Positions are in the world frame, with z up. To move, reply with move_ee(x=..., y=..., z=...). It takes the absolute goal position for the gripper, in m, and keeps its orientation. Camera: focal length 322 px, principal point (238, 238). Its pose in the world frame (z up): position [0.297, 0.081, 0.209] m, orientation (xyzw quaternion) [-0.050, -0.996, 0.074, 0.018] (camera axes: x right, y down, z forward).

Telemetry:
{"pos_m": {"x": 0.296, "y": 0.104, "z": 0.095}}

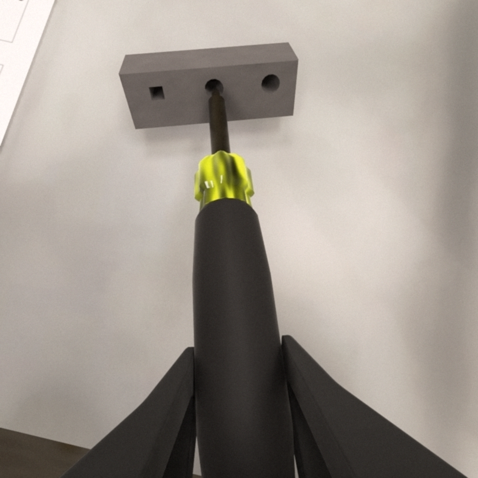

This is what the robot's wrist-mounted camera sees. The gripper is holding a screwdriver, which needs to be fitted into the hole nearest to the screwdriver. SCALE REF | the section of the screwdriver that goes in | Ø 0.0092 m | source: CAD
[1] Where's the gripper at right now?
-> {"x": 0.296, "y": 0.104, "z": 0.095}
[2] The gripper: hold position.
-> move_ee(x=0.296, y=0.104, z=0.095)
